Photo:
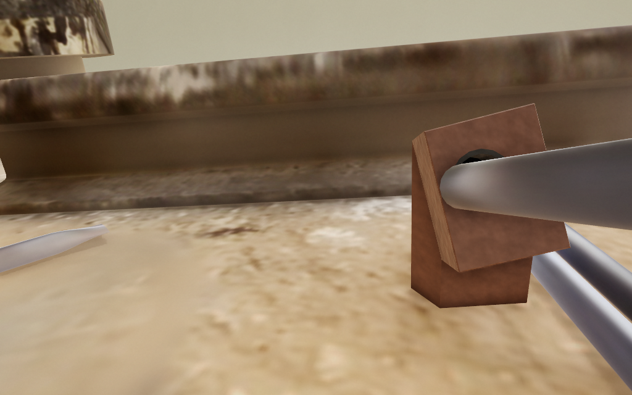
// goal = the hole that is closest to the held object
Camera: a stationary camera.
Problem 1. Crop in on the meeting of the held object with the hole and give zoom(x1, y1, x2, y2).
zoom(370, 120, 560, 310)
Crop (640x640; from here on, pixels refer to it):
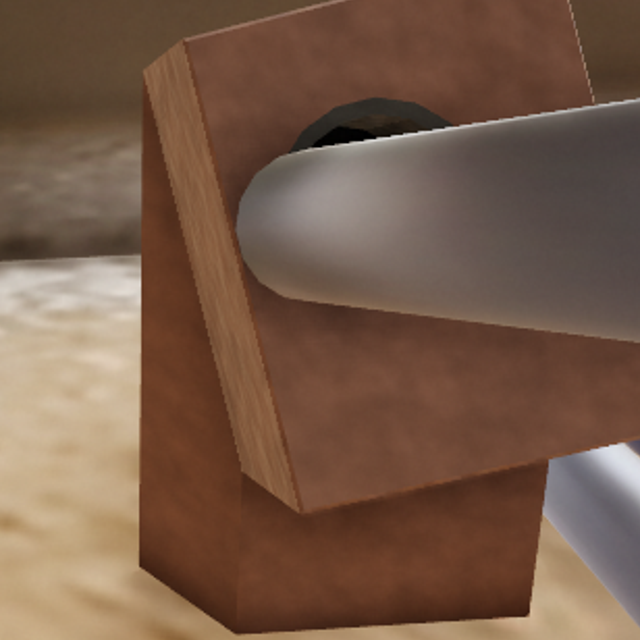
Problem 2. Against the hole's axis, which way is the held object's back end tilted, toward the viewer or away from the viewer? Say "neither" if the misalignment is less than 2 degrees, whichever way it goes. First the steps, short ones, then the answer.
If it were straight, the held object would be seen about 16° from end-on
It's seen about 24° from end-on
Its back end leans 24 - 16 = 8° away from the viewer, so its leading end points toward the viewer
=> away
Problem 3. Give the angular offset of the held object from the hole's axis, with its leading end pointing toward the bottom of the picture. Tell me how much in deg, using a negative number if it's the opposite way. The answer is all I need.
-1
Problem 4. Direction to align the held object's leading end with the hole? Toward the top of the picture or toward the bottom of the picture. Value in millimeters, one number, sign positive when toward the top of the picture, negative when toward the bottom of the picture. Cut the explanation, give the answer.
1.7
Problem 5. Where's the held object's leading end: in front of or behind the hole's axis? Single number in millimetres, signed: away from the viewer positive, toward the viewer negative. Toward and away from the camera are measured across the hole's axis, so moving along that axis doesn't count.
-8.0
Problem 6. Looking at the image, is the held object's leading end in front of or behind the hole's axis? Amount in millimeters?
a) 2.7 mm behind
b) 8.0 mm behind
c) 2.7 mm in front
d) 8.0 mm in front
d
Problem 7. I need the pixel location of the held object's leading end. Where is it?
(310, 225)
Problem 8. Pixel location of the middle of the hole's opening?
(379, 198)
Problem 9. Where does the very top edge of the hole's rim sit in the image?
(373, 114)
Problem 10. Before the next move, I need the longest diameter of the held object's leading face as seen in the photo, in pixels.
152
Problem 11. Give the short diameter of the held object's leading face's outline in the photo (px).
146
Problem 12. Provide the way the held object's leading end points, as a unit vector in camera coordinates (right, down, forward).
[-0.05, -0.02, 1.00]
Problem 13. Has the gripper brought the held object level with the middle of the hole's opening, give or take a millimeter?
no
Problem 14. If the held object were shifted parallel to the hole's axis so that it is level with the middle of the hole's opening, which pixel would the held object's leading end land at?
(279, 226)
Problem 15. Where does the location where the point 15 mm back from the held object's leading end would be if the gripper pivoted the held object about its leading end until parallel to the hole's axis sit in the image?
(380, 223)
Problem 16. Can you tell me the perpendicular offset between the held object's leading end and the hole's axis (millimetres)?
8.1
